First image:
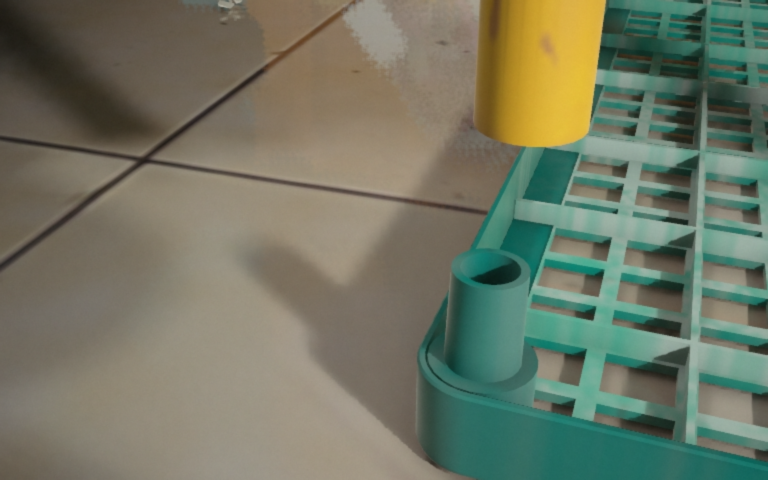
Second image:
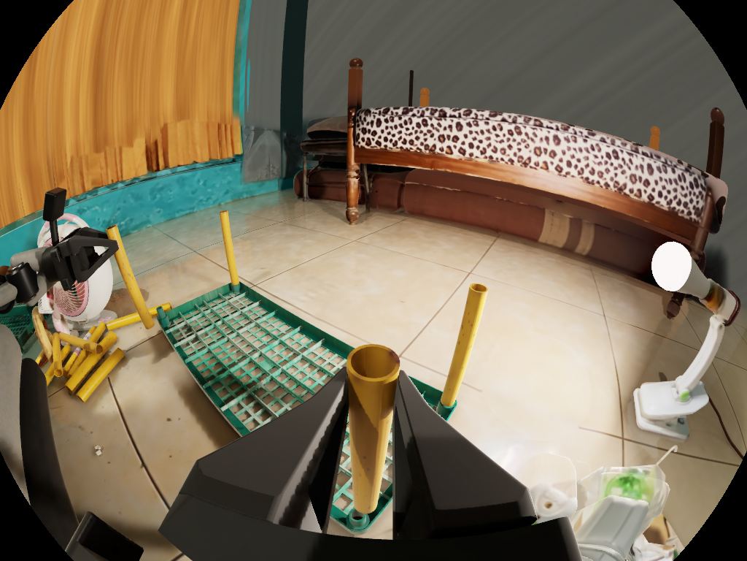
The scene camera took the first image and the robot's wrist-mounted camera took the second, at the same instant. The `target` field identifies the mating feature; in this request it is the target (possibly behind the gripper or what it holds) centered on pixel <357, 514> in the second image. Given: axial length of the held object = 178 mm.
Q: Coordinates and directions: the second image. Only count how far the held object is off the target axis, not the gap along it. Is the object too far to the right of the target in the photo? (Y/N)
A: Y
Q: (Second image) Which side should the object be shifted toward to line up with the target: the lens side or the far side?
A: the lens side
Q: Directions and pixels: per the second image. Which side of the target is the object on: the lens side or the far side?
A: the far side
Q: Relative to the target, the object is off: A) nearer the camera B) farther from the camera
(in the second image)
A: B
